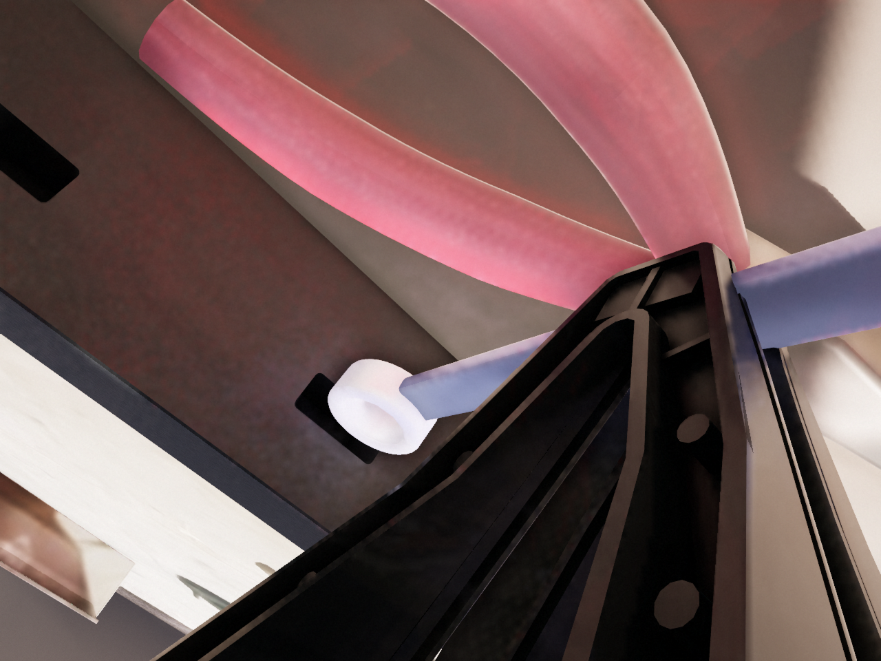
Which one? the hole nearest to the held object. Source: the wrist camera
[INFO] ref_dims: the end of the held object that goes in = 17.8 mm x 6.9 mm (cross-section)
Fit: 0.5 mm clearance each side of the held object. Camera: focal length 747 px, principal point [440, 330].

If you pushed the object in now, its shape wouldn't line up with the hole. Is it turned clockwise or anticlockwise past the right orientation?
It's turned clockwise past it.
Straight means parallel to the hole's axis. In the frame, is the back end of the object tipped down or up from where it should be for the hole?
up
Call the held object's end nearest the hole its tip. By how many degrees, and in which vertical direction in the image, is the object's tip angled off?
4° down
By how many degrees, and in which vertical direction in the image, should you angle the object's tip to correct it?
4° up
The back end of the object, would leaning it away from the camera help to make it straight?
No
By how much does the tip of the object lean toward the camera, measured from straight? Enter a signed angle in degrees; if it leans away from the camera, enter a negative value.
4°
